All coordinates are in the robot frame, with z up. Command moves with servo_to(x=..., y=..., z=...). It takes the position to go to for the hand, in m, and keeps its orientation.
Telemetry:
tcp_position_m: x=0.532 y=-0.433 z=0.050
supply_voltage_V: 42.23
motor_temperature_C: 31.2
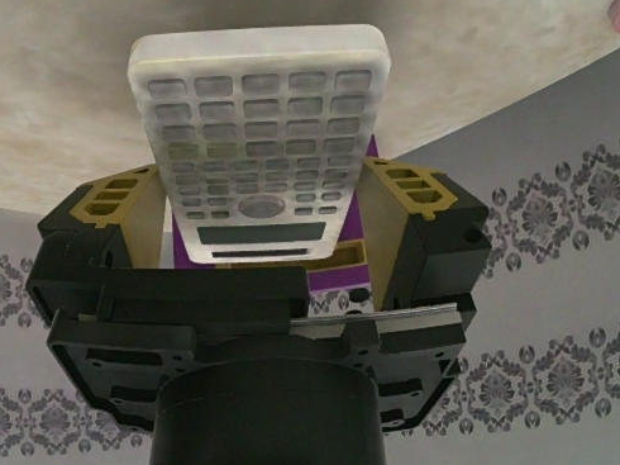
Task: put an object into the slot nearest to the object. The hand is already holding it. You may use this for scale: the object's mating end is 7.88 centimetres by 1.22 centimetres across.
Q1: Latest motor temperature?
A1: 31.2 C
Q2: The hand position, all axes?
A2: x=0.532 y=-0.433 z=0.050
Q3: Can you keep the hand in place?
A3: servo_to(x=0.532, y=-0.433, z=0.050)
